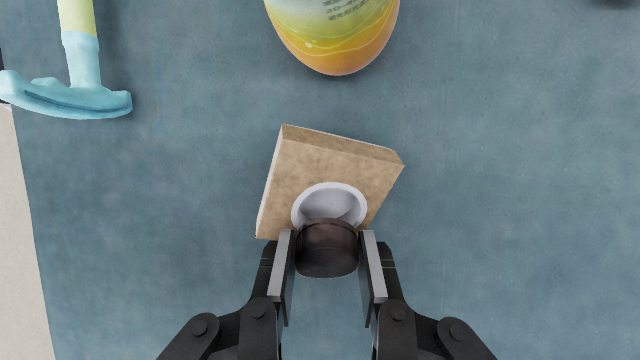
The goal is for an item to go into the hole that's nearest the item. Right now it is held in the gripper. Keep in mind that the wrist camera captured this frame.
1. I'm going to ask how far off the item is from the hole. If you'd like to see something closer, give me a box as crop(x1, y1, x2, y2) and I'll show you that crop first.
crop(250, 160, 400, 310)
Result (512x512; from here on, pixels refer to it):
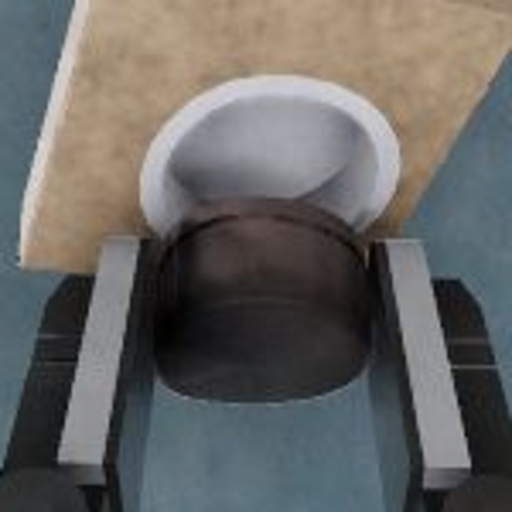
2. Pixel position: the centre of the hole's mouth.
(268, 181)
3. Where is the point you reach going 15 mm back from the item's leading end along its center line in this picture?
(261, 349)
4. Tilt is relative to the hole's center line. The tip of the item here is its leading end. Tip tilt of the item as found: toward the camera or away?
As found, the tip is tilted 5.9° toward the camera.
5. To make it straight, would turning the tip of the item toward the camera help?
No
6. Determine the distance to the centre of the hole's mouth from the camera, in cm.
13.5 cm
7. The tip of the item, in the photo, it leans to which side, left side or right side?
right
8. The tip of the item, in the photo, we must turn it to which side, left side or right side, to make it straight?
left
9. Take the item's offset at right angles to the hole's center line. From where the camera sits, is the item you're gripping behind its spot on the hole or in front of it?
Behind
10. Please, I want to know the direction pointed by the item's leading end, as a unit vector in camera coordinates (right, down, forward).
[0.00, -0.70, 0.71]
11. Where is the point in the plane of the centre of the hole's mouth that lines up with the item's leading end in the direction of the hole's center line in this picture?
(254, 232)
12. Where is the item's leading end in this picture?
(259, 257)
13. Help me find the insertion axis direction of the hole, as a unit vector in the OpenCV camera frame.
[-0.13, -0.61, 0.79]
